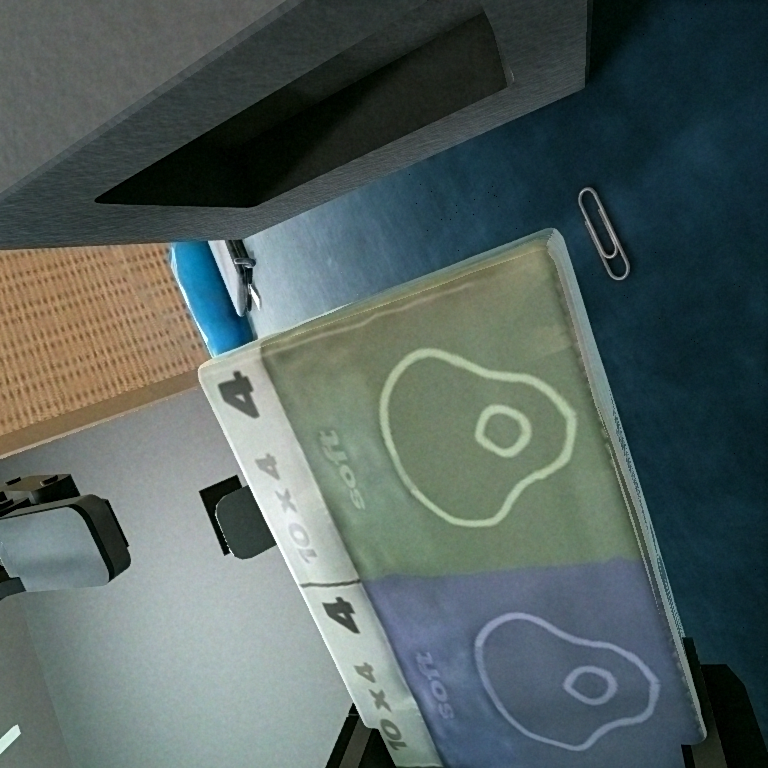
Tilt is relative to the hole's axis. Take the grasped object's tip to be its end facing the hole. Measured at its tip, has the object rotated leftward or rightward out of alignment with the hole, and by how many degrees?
Leftward, 3°
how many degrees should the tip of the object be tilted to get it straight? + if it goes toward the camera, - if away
-2°
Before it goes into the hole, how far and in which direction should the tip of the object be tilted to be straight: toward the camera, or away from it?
2° away from the camera
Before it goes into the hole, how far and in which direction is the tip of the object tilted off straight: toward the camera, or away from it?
2° toward the camera
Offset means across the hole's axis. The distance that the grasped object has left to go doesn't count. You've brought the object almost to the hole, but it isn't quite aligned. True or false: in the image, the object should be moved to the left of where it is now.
True
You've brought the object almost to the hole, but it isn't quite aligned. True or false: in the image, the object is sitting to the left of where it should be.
False
